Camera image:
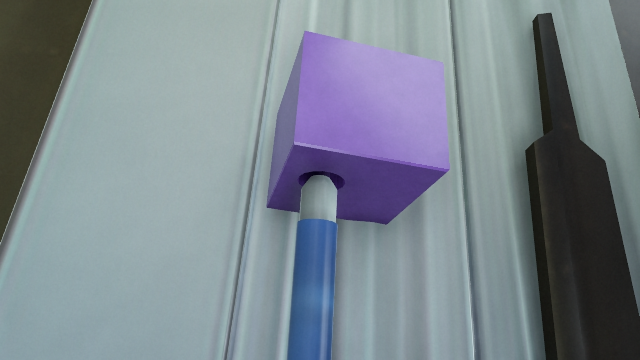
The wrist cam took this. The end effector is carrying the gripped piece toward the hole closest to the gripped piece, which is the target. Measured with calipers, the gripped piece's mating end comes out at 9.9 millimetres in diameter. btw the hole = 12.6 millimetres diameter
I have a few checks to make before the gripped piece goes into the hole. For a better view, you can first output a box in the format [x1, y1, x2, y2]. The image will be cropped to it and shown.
[220, 110, 400, 290]
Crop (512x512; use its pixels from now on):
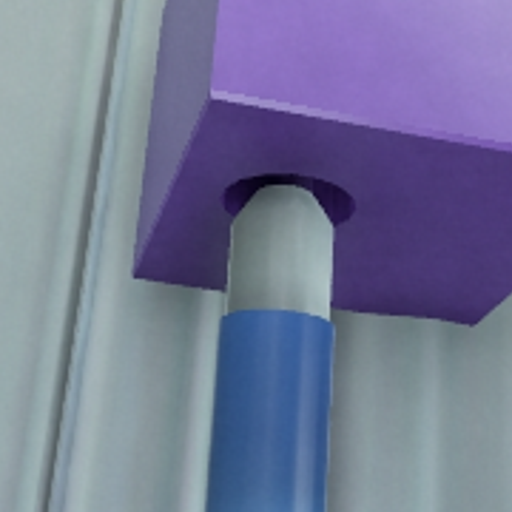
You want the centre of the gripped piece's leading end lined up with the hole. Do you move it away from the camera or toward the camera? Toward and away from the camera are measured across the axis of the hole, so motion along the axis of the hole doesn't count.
Away
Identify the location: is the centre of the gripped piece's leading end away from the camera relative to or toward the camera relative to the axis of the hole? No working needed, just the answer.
Toward
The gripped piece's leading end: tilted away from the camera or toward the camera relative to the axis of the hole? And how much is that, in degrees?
5 degrees toward
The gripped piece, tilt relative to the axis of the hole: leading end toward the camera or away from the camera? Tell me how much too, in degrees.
5 degrees toward
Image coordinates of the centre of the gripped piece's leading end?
(284, 194)
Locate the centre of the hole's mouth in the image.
(288, 204)
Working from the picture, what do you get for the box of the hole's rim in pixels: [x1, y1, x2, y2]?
[219, 173, 356, 231]
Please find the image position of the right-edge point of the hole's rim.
(356, 208)
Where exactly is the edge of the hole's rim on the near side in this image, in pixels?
(290, 173)
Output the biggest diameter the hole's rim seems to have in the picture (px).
137
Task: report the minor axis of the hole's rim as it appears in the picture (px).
58
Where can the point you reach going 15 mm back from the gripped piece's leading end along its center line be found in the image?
(274, 358)
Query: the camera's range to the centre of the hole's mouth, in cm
13.0 cm
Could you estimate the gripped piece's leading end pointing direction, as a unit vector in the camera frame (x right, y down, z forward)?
[0.06, -0.94, 0.34]
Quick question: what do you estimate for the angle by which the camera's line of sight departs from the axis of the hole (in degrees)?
65
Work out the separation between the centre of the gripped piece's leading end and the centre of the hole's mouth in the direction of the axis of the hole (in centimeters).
0.2
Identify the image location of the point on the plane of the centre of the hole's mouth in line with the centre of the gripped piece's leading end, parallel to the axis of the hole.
(286, 173)
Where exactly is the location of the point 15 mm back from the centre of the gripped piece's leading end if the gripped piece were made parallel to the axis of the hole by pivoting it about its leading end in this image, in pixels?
(273, 353)
